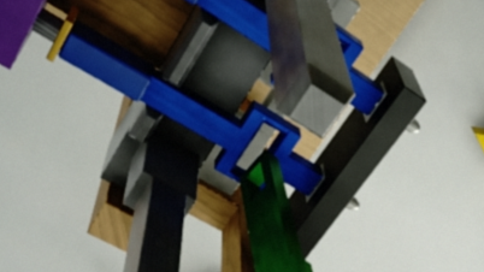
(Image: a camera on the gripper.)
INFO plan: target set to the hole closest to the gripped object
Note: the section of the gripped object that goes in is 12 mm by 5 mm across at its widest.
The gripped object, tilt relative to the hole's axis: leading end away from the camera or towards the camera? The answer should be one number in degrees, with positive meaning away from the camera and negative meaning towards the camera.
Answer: -3

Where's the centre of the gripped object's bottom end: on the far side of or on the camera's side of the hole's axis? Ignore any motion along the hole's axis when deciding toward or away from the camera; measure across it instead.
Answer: Far side

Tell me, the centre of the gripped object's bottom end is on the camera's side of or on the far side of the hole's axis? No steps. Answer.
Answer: Far side

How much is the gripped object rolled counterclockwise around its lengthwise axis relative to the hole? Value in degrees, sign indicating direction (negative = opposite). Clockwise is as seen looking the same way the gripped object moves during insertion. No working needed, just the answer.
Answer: -7

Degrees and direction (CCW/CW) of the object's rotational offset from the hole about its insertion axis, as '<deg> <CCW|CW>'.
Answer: 7 CW

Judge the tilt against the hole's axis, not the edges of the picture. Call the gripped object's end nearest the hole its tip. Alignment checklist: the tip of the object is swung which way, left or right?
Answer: left

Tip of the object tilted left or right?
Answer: Left
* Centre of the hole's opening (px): (257, 153)
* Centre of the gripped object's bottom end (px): (257, 162)
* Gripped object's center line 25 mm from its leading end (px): (267, 208)
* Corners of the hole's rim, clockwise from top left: (263, 121), (285, 134), (252, 182), (231, 171)
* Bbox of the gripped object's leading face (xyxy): [242, 146, 272, 177]
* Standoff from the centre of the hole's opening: 0.9 mm
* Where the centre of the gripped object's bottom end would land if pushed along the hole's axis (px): (257, 160)
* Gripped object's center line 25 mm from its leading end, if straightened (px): (259, 204)
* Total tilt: 6°
